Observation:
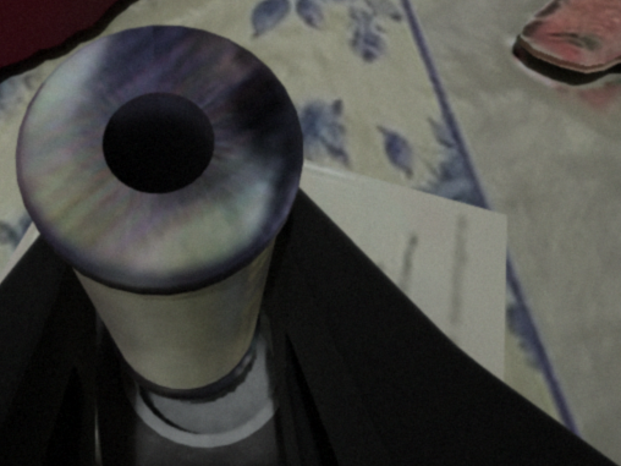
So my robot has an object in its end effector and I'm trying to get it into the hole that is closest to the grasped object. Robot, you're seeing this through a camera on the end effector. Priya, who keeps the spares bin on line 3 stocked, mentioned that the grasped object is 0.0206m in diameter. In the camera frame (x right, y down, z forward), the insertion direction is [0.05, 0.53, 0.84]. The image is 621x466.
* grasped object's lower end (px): (185, 323)
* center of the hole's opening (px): (205, 355)
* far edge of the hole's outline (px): (195, 284)
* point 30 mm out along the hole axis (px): (197, 280)
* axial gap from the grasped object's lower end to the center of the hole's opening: 7.8 mm
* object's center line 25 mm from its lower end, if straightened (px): (173, 252)
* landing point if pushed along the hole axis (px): (187, 340)

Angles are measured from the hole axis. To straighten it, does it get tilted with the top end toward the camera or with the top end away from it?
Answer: Top away

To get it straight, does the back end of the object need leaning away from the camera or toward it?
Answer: Away from the camera

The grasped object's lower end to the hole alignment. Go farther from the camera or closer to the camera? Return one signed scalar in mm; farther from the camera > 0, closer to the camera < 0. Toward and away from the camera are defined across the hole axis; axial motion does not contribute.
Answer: -2.6

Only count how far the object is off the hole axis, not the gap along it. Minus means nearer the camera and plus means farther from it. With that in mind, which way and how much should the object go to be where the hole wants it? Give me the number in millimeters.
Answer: -2.6 mm

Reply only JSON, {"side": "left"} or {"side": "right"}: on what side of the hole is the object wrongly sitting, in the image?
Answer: {"side": "left"}

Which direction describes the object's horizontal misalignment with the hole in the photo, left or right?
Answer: Left

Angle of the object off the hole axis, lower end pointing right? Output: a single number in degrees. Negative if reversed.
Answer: 0
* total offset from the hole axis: 3.4 mm
